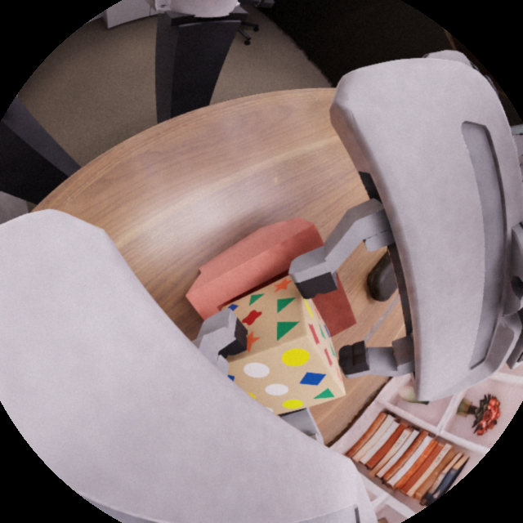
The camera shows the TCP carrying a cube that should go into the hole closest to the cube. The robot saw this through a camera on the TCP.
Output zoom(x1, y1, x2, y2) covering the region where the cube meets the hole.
zoom(160, 190, 390, 420)
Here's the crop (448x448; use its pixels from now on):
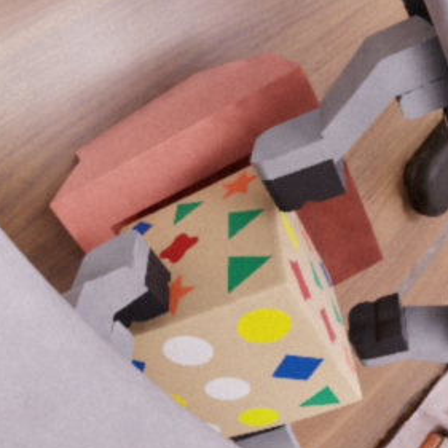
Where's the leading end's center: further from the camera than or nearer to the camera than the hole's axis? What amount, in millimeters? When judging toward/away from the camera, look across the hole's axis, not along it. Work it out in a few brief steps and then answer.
Leading end at [229, 253], hole at [218, 252]
Gap along the axis ≈ 4.5 mm
Pushed straight in, it lands at [228, 247]
Its miss has a component of 4.0 px nearer to the camera
Scale that way ≈ 2.23 px/mm
Offset = 4.0 / 2.23 = 1.8 mm
Final answer: Nearer, 1.8 mm
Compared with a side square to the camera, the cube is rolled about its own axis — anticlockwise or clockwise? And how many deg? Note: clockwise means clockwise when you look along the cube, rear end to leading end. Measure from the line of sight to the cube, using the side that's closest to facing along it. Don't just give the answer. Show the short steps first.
Across its leading end, its midline runs from [164, 280] to [301, 221]
Square to the camera, that would run from [151, 252] to [307, 252]
So it's rolled about 29° anticlockwise
Final answer: Anticlockwise, 29 degrees
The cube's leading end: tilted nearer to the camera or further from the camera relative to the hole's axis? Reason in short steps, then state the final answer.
If it were straight, the cube would be seen about 35° from end-on
It's seen about 39° from end-on
Its rear end leans 39 - 35 = 4° further from the camera, so its leading end points nearer to the camera
Final answer: Nearer
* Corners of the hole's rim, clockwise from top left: [109, 227], [254, 151], [317, 270], [189, 328]
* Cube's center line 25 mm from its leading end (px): [228, 303]
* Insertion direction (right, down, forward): [-0.02, -0.30, 0.95]
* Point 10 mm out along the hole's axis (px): [220, 268]
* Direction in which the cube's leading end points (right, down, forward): [0.07, -0.38, 0.92]
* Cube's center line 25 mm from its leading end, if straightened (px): [236, 298]
